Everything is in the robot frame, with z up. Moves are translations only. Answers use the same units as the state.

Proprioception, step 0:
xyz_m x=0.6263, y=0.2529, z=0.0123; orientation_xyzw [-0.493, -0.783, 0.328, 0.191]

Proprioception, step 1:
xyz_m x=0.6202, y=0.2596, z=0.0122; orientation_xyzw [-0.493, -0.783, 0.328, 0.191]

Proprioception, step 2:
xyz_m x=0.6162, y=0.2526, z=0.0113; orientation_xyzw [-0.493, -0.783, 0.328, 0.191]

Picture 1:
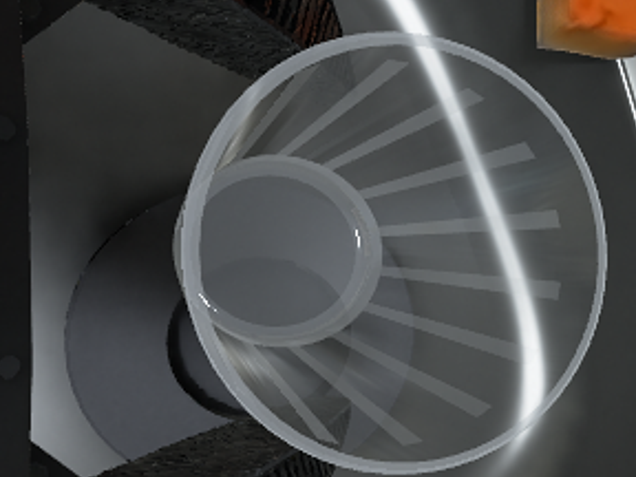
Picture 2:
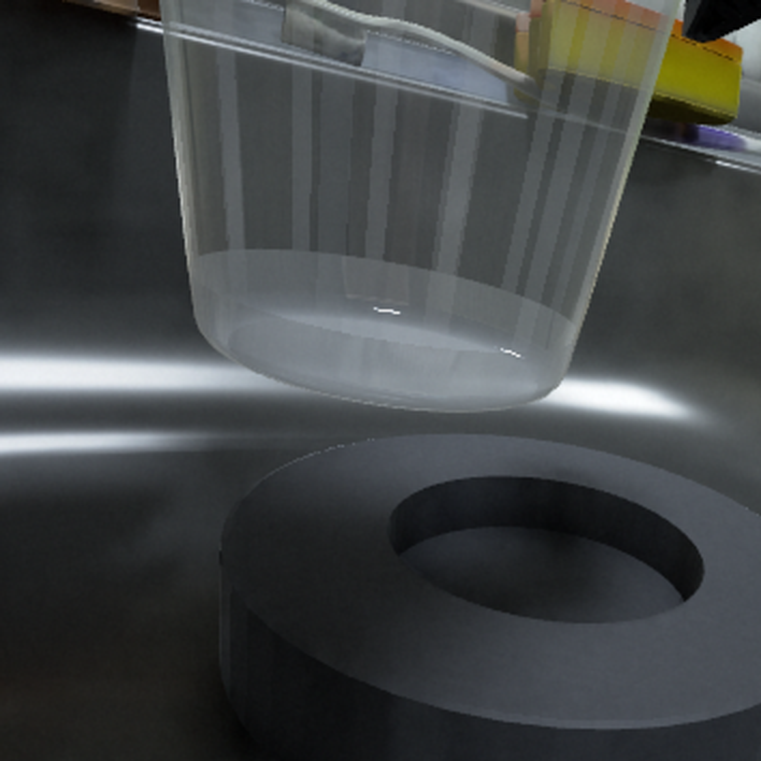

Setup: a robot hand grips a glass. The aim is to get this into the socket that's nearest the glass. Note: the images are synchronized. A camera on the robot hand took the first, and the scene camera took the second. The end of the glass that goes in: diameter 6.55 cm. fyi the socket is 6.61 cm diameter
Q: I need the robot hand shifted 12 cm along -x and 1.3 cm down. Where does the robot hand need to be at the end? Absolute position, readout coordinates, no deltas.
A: x=0.4962, y=0.2526, z=-0.0017
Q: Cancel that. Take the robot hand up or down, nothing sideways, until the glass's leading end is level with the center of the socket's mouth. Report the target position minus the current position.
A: x=0.0000, y=0.0000, z=-0.0339
